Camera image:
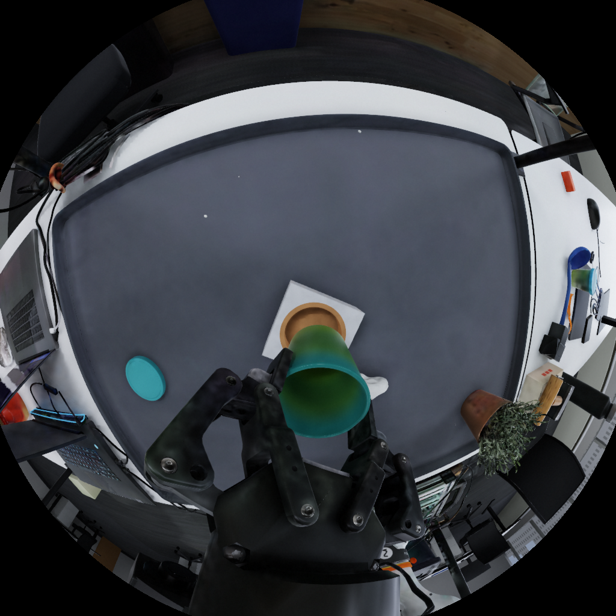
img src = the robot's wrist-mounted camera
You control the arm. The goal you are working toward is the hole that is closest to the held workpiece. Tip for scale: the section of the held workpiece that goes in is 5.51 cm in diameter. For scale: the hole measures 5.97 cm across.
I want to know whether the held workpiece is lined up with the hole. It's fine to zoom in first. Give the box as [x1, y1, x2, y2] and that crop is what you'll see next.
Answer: [250, 280, 400, 430]
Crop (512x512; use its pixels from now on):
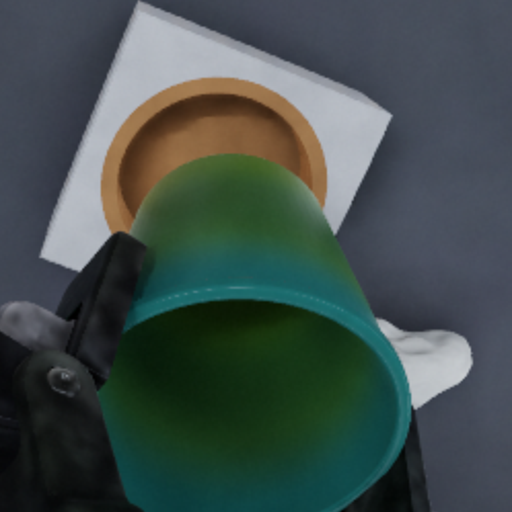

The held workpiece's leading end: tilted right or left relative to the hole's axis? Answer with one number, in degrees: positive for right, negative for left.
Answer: 7

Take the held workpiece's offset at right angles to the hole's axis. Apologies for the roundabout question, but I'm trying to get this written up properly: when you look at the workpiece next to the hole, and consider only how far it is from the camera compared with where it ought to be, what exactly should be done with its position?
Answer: Move it closer to the camera

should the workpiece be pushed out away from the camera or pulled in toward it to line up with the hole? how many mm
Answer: pulled in toward the camera, 4.8 mm

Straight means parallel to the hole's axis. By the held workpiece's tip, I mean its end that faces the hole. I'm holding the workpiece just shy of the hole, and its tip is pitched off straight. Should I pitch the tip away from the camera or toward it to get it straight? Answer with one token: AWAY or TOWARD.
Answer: AWAY

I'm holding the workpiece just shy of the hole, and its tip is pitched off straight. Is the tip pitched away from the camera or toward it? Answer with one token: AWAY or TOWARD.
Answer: TOWARD

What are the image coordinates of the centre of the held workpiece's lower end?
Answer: (229, 238)

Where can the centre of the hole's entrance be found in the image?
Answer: (215, 189)

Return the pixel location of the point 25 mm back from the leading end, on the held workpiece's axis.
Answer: (231, 287)

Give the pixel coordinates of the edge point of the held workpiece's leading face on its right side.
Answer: (322, 215)

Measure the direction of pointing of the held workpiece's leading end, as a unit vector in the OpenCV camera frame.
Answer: [0.02, -0.31, 0.95]

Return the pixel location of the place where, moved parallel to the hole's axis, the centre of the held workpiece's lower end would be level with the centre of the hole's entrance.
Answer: (219, 203)
